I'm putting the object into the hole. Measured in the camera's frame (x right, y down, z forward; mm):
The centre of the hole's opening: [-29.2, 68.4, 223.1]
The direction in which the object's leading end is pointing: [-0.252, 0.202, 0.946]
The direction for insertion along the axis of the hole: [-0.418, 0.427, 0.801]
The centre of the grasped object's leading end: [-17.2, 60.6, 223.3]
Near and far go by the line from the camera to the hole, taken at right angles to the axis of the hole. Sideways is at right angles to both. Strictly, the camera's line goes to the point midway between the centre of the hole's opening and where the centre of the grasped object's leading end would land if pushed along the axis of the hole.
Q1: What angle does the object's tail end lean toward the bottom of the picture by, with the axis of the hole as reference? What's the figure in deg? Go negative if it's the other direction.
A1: 8

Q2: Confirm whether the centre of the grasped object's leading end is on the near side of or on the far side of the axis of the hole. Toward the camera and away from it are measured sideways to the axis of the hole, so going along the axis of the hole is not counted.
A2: Far side

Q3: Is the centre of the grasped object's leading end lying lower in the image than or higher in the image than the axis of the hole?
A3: Higher

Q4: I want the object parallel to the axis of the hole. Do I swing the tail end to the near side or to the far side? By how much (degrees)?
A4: Far side, 16 degrees
